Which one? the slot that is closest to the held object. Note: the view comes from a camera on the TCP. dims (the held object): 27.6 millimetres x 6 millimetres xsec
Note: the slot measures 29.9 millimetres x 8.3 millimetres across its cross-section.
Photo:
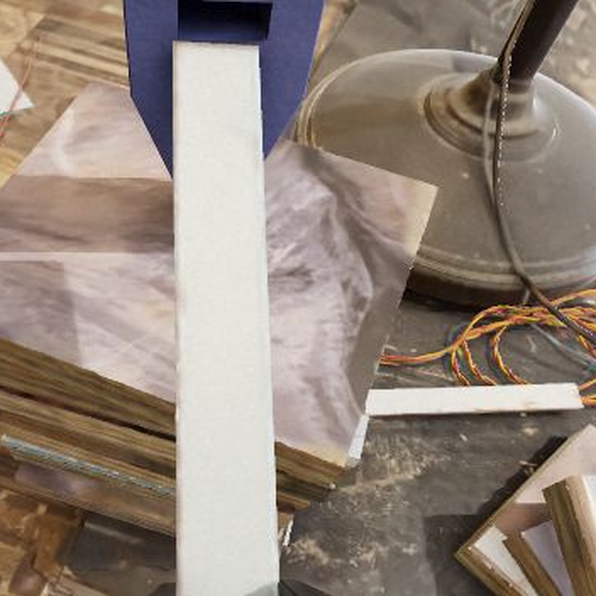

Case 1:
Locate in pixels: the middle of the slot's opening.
(224, 21)
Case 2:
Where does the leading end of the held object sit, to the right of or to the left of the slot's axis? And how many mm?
Left, 4.8 mm
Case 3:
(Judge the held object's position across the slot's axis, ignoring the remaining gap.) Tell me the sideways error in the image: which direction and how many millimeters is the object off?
Left, 4.8 mm
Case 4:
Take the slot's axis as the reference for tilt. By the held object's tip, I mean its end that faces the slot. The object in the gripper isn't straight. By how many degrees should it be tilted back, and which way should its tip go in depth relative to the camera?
9°, tip away from the camera
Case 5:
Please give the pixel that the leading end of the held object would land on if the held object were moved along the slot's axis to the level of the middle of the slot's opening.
(212, 42)
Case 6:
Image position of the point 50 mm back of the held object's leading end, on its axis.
(218, 190)
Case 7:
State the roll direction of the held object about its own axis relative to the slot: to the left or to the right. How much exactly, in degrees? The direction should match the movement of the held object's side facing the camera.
Left, 1 degree
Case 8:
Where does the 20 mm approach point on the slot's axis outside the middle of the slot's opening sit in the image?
(231, 58)
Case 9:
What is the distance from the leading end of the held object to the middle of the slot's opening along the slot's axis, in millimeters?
7.2 mm
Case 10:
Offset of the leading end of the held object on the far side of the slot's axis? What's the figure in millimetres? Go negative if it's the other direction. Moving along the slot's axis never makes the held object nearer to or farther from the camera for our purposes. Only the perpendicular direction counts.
3.2
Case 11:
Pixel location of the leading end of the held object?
(214, 55)
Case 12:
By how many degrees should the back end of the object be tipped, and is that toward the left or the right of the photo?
7°, toward the right.
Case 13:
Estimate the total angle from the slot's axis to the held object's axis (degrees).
11 degrees
